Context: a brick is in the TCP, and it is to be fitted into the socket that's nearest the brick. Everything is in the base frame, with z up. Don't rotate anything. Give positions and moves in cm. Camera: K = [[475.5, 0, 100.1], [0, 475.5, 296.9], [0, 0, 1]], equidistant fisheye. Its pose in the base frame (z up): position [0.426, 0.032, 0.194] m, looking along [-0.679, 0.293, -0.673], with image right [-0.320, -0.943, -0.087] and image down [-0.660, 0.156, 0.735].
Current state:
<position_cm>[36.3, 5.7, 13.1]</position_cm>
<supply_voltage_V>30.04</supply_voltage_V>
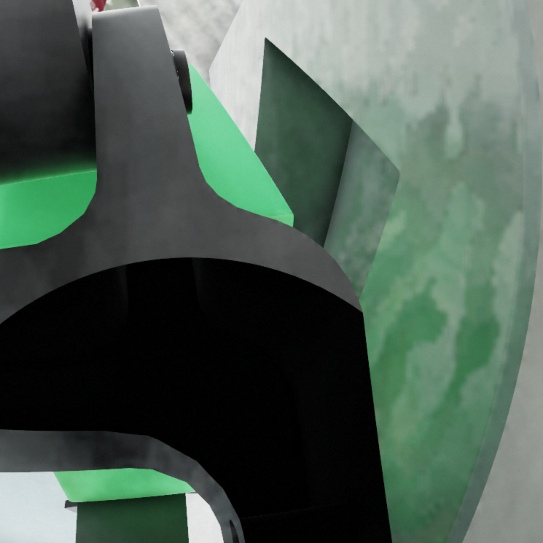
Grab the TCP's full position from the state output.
[36.3, 5.7, 13.1]
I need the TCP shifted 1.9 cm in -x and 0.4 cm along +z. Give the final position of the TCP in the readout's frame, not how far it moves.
[34.4, 5.7, 13.5]
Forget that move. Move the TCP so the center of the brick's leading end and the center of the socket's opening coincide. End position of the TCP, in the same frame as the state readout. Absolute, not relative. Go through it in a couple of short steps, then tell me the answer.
Now at [36.3, 5.7, 13.1]
Move by [0.3, -1.0, 0.2]
x: 36.3 + 0.3 = 36.6
y: 5.7 - 1.0 = 4.7
z: 13.1 + 0.2 = 13.3
So: [36.6, 4.7, 13.3]
